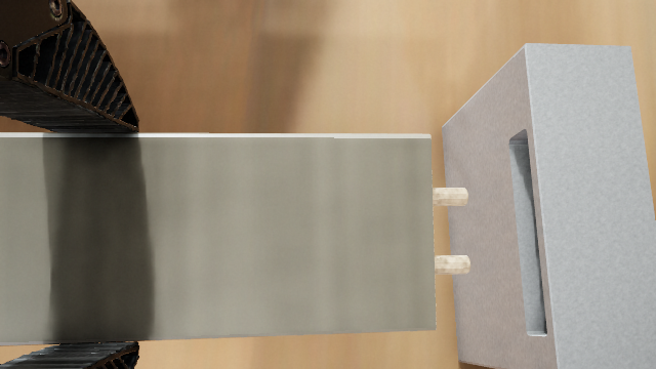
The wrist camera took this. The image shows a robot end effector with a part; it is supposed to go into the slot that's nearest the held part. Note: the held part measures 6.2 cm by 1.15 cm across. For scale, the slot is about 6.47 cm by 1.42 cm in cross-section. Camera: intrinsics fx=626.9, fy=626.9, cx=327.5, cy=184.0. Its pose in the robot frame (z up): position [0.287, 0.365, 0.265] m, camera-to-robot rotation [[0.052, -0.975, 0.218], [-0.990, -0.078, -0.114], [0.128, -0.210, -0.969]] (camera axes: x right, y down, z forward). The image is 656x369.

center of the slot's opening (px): [526, 231]
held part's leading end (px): [467, 230]
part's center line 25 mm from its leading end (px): [392, 231]
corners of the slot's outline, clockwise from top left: [508, 139], [526, 127], [547, 336], [526, 335]
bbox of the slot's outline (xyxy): [508, 127, 547, 336]
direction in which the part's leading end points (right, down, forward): [0.99, -0.01, 0.12]

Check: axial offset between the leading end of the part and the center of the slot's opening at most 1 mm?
no
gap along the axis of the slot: 17 mm
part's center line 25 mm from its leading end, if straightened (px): [392, 231]
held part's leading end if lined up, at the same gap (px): [475, 232]
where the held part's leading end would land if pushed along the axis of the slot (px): [517, 229]

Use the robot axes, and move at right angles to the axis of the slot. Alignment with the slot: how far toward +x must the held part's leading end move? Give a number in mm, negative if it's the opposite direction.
-1

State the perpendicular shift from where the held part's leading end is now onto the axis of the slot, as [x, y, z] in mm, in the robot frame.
[-1.5, -0.1, 6.9]

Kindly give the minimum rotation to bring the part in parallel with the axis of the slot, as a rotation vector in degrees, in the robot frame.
[0, 0, 0]

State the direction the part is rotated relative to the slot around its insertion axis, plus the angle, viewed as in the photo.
clockwise, 7.9°

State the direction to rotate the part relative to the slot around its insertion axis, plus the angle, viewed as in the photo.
counterclockwise, 7.9°

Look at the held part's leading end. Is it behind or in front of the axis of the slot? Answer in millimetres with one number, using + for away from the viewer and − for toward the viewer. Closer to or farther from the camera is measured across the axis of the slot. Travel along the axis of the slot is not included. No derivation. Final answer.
7

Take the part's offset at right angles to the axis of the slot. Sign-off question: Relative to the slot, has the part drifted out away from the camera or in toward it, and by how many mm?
Out away from the camera, 7 mm

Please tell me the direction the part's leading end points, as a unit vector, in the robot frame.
[0.08, -1.00, 0.01]

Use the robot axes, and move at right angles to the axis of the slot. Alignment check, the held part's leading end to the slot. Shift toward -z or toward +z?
+z
